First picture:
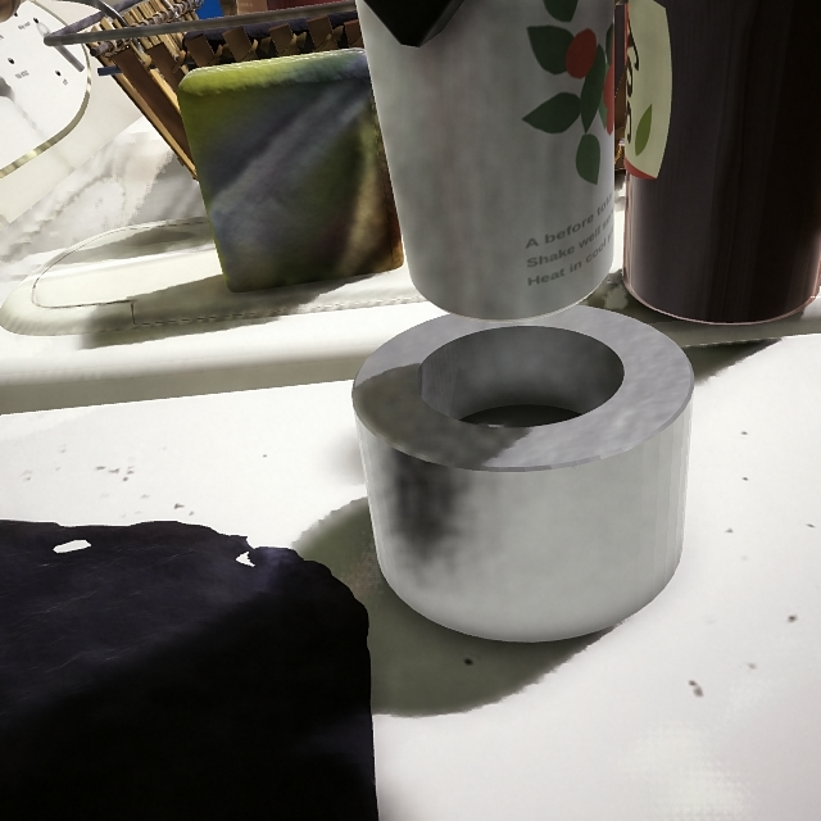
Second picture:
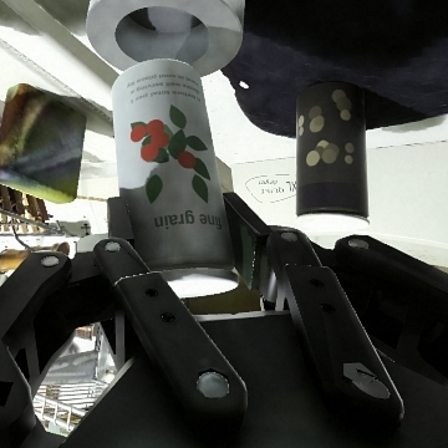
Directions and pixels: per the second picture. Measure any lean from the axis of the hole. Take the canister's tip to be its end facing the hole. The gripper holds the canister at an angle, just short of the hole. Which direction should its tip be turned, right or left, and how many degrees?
Right, 12 degrees

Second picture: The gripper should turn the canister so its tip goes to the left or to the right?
So the tip goes to the right.

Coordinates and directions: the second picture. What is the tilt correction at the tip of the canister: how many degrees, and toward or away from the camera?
5° toward the camera
